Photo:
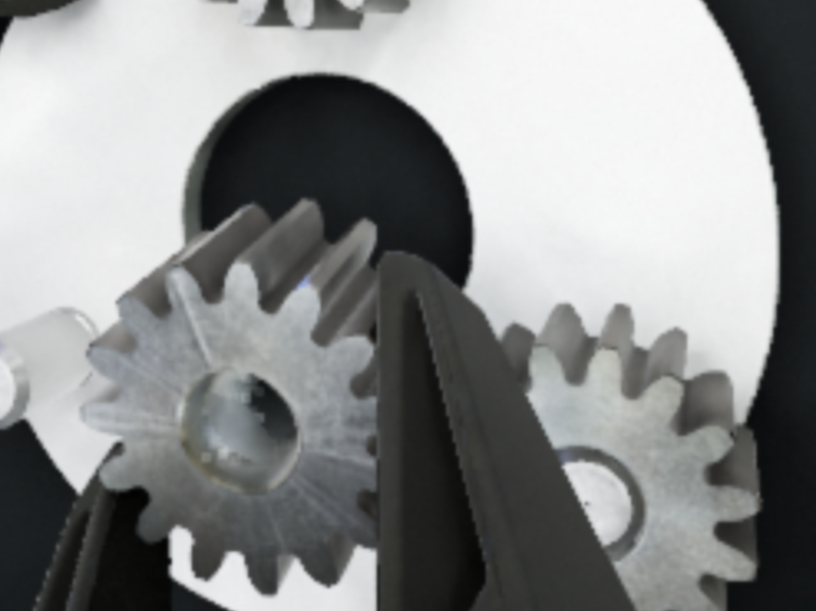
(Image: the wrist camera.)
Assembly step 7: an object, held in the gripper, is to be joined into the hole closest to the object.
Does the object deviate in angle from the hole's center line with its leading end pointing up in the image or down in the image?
Up

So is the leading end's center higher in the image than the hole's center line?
No

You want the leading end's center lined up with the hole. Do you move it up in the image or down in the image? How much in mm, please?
Up, 11.9 mm

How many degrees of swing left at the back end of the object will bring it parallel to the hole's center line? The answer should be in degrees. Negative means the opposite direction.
2
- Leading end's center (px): [304, 345]
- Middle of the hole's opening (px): [319, 226]
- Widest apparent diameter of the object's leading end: 308 px
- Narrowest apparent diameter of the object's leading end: 266 px
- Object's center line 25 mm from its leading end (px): [240, 426]
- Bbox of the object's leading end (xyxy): [167, 199, 453, 488]
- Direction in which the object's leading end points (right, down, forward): [0.34, -0.15, 0.93]
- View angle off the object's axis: 29 degrees
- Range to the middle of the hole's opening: 18.9 cm
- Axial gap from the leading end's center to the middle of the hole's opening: 26.5 mm
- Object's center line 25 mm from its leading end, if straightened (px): [234, 399]
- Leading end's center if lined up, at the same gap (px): [260, 256]
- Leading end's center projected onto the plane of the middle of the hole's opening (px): [358, 303]
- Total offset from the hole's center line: 13.6 mm
